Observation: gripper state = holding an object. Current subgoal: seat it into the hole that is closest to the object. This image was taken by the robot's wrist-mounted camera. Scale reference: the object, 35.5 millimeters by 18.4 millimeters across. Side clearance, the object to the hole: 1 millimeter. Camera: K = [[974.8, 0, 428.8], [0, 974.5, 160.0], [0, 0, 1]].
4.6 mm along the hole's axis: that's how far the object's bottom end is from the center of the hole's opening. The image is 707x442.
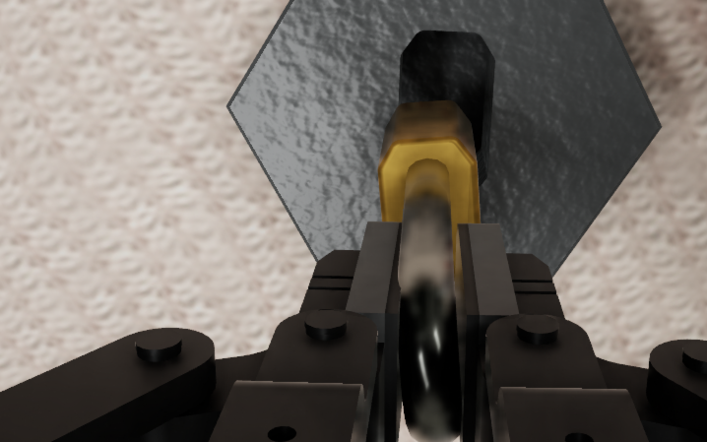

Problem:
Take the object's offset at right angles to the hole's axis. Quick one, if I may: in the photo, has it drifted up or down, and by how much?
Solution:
Down, 13.0 mm
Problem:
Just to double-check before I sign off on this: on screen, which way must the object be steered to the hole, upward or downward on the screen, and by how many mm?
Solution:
Upward, 13.0 mm
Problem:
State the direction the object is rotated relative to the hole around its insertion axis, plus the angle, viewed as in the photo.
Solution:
counterclockwise, 7°
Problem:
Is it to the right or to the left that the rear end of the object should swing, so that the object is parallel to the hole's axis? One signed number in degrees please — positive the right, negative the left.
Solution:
0
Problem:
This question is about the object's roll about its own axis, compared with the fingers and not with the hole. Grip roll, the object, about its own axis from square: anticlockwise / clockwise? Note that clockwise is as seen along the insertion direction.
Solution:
Anticlockwise
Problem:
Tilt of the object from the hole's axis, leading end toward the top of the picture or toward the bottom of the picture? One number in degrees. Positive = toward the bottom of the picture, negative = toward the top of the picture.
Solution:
-1
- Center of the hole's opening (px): (444, 117)
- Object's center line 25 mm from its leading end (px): (431, 219)
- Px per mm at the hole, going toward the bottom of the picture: 4.5
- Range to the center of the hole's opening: 21.3 cm
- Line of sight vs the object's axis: 17 degrees
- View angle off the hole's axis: 13 degrees
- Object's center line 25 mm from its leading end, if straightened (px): (432, 216)
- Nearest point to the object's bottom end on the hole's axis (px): (445, 121)
